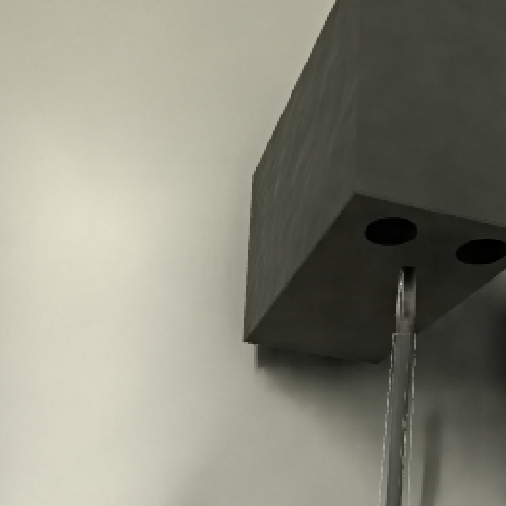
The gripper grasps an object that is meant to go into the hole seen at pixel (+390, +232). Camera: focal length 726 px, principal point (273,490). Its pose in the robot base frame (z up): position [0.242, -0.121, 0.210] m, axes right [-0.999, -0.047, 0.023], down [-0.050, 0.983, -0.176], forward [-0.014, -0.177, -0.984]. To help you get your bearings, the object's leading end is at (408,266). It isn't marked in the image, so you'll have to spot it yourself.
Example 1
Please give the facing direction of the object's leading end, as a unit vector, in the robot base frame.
[0.02, -0.94, 0.35]
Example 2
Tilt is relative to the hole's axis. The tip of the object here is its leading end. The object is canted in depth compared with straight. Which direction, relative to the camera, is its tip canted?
Toward the camera
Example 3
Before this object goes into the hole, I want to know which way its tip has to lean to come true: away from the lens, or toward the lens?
Away from the lens
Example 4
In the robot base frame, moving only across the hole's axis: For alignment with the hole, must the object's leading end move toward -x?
no
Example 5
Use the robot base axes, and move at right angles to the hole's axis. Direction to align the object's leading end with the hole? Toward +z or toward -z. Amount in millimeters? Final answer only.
+z, 5.9 mm
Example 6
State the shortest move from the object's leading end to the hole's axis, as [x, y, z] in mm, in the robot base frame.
[4.8, 0.0, 5.9]
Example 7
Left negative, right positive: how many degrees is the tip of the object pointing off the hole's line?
3°
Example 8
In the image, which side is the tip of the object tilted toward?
Right
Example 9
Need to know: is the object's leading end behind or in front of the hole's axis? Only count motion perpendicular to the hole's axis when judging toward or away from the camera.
behind
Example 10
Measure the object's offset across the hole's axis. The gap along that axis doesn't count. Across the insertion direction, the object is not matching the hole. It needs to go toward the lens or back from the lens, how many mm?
Toward the lens, 6.7 mm.
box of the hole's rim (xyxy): [364, 217, 418, 245]
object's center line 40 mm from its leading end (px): (396,456)
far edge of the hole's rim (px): (391,245)
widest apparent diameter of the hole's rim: 54 px
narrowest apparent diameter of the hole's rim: 28 px
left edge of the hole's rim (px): (364,233)
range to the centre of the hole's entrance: 15.7 cm
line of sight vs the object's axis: 83 deg
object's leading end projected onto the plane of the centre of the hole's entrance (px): (408,248)
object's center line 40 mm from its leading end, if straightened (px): (405,453)
